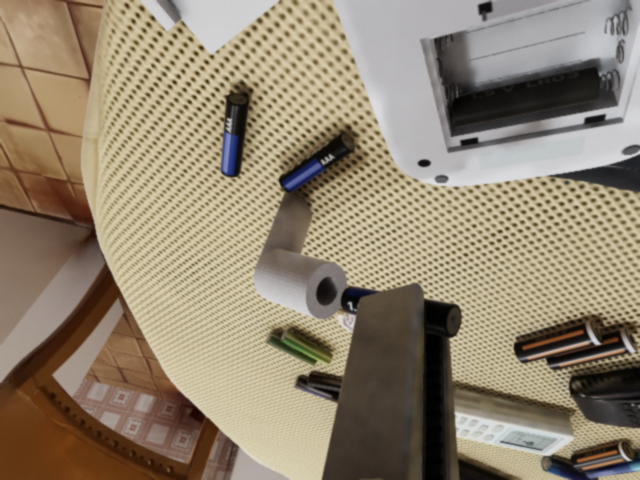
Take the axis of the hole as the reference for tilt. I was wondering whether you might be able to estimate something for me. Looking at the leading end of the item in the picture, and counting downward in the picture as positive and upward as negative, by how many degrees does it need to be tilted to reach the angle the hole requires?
-5°

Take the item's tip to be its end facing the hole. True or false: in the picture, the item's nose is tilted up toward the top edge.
False

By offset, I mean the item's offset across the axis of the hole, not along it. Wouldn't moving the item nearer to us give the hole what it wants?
No

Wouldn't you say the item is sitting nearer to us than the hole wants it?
Yes
